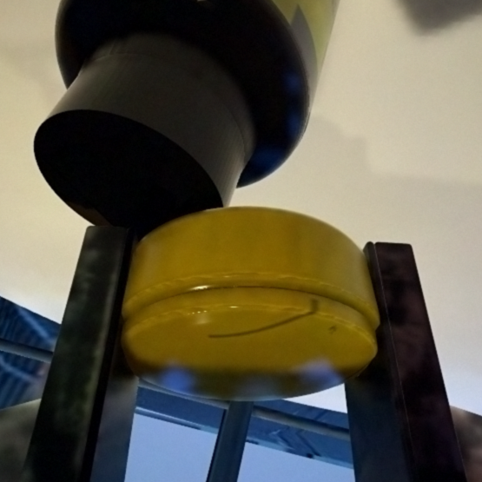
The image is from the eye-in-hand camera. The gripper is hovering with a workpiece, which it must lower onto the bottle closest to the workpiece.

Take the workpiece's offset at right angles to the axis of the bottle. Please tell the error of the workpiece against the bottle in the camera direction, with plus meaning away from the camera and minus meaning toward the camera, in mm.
+3.5 mm
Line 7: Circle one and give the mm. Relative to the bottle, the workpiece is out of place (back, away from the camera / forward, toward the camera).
Back, away from the camera, 3.5 mm
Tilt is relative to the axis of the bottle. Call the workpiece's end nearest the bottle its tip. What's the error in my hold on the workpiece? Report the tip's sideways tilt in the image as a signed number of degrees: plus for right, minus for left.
-13°
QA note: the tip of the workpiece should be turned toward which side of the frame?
Right
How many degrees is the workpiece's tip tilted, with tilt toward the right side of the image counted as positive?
-13°
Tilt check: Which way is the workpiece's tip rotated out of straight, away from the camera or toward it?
The tip is rotated 5° away from the camera.
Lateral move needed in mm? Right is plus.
-23.3 mm
